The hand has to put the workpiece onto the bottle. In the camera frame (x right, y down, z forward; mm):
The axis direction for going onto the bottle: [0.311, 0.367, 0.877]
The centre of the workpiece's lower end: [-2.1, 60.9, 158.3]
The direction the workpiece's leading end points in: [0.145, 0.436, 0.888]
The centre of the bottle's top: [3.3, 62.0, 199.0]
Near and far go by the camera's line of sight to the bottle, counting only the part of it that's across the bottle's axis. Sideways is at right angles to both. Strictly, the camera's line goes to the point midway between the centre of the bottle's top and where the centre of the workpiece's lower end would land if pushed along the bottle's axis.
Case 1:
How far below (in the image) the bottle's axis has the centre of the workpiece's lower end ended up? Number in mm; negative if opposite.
13.0
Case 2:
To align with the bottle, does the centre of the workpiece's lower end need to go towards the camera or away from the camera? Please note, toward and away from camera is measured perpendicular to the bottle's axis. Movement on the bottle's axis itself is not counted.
Away
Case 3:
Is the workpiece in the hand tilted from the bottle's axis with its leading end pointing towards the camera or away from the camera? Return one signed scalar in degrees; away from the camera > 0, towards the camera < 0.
8.9
